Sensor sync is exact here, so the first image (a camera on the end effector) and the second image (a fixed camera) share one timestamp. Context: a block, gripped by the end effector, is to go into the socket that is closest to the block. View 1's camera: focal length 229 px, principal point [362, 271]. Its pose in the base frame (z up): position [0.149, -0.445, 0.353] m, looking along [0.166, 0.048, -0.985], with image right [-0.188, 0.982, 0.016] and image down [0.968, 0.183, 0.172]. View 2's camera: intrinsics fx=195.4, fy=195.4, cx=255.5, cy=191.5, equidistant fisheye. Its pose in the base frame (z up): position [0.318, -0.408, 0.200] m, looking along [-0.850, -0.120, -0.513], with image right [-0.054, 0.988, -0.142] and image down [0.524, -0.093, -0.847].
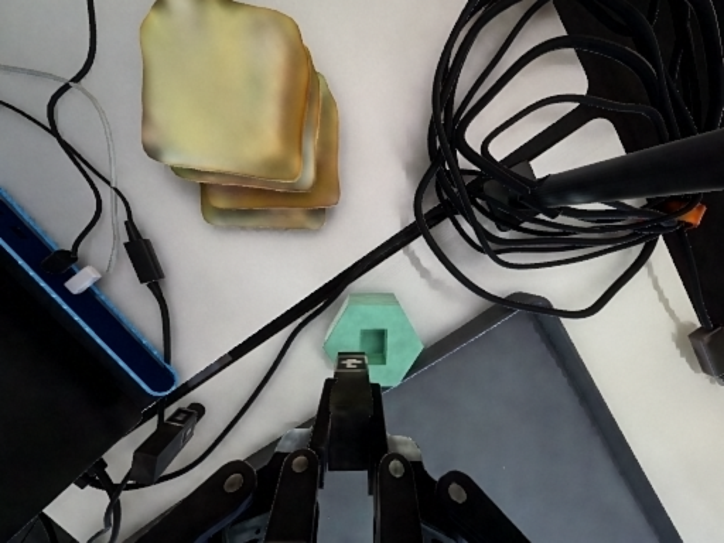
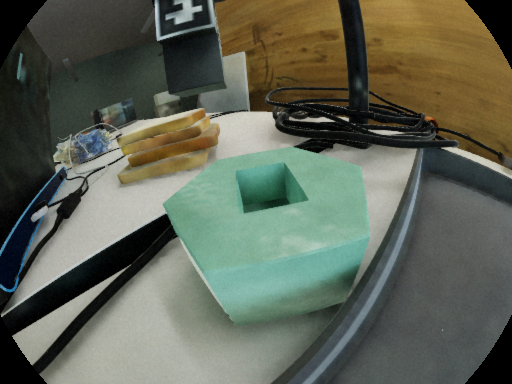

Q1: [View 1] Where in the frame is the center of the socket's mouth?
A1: [373, 347]

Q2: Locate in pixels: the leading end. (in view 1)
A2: [351, 365]

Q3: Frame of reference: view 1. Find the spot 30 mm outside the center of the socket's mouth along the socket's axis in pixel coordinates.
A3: [375, 366]

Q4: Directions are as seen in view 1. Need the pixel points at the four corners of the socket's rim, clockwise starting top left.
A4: [359, 328], [387, 328], [386, 365], [359, 365]

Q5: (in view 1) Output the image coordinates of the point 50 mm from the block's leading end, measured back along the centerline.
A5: [350, 411]

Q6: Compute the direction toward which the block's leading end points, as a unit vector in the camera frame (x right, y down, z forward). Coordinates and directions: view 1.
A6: [-0.04, -0.06, 1.00]

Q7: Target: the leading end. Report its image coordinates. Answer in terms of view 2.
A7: [200, 90]

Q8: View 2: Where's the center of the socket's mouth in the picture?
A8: [266, 183]

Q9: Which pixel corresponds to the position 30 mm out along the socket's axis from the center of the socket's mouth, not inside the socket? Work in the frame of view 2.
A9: [255, 109]

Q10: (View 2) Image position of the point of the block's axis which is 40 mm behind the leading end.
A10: [189, 4]

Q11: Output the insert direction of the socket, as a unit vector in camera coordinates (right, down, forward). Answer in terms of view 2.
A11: [0.14, 0.85, 0.51]

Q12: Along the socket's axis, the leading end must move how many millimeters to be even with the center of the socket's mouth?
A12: 40.4 mm

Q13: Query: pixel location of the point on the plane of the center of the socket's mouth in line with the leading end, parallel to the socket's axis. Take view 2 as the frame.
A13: [221, 182]

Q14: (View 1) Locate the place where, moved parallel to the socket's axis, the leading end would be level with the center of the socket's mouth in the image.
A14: [352, 339]

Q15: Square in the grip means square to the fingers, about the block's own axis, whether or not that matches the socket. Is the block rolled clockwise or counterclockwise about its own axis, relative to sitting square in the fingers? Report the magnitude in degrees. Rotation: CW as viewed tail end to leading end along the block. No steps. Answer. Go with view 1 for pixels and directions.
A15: counterclockwise, 3 degrees

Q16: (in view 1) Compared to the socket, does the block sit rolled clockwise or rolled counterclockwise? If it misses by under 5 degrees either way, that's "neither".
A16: neither

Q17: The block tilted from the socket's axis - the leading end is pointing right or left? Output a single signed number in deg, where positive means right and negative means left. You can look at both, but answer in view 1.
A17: -2

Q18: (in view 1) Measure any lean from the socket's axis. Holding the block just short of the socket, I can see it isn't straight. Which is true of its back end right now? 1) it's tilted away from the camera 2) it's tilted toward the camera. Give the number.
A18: 2

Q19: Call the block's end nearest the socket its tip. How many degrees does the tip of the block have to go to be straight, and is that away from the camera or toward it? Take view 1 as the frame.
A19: 6°, toward the camera

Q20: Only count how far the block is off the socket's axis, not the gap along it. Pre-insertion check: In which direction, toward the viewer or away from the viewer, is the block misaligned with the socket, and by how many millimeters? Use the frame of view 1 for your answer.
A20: Toward the viewer, 8.8 mm

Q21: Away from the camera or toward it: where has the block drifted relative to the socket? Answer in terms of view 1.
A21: Toward it

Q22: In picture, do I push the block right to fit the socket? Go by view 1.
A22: Yes

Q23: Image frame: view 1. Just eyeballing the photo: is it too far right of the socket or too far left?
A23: It's too far left.
